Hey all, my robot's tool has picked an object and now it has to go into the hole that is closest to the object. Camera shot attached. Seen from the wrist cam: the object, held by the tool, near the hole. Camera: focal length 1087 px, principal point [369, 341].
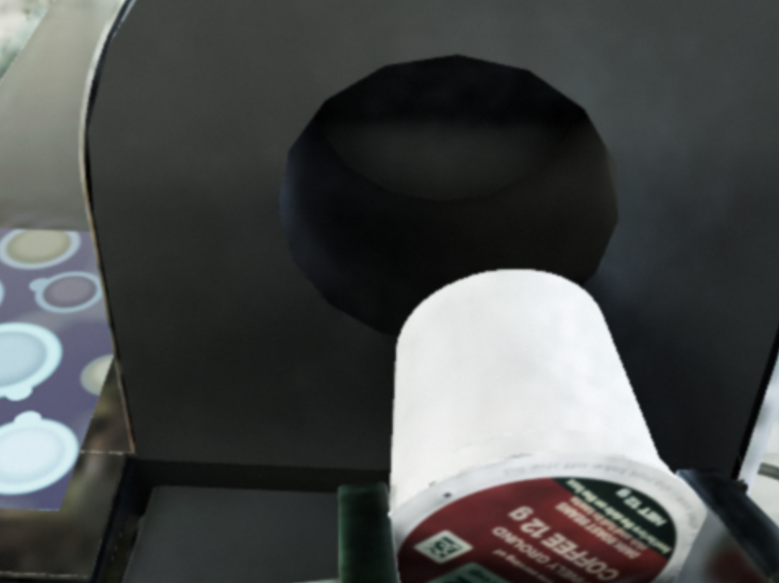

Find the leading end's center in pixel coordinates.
[498, 337]
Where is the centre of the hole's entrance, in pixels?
[447, 212]
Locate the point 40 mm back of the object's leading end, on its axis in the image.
[530, 530]
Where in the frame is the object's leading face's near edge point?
[497, 263]
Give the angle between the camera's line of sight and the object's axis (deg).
47°
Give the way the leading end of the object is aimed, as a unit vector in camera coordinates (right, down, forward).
[-0.04, -0.73, 0.68]
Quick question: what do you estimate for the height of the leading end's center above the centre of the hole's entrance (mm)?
4 mm
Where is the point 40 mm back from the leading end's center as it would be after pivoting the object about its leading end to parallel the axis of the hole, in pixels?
[510, 510]
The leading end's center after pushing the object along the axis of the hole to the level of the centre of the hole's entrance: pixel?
[497, 321]
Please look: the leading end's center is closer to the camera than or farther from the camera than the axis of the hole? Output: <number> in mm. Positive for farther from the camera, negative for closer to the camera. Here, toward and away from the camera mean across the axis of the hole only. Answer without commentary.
+24
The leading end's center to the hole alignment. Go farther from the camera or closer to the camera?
closer
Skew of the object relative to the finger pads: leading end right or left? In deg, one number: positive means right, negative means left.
+1
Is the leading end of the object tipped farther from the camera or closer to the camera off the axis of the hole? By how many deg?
closer, 7°
